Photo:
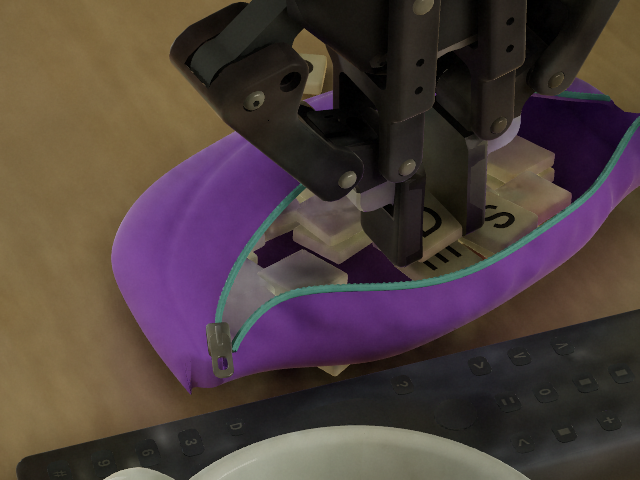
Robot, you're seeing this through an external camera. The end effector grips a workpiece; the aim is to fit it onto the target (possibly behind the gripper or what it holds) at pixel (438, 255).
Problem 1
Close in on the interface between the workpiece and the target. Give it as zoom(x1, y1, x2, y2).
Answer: zoom(310, 150, 540, 380)
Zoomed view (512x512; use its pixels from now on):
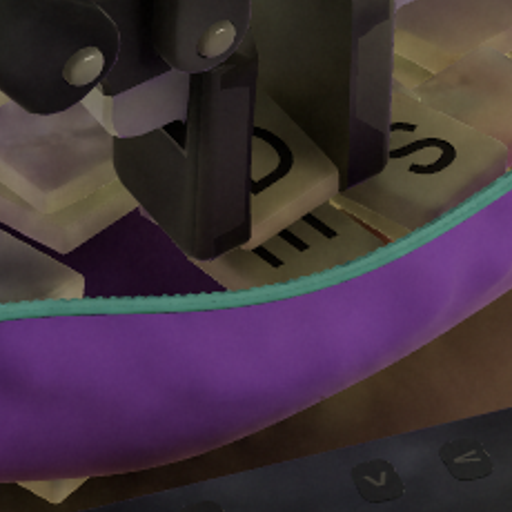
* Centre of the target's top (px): (286, 235)
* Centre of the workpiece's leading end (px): (252, 179)
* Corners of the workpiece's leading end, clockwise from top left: (148, 175), (257, 104), (356, 183), (246, 256)
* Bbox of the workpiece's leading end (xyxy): [148, 104, 356, 256]
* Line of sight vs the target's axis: 51°
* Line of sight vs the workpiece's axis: 43°
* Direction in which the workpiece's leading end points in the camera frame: [0.04, 0.68, 0.73]
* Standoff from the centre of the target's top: 4.1 mm
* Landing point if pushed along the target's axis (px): (250, 204)
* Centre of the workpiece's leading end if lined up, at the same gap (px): (288, 209)

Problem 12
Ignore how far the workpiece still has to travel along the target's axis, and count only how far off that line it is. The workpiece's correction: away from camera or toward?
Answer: Toward the camera.

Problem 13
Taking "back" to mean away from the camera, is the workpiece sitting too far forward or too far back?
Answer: too far back

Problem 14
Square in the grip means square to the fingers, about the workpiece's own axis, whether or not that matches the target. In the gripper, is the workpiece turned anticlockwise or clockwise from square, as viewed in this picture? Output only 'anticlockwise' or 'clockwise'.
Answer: anticlockwise

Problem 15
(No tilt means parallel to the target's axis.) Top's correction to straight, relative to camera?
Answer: 9° away from the camera.
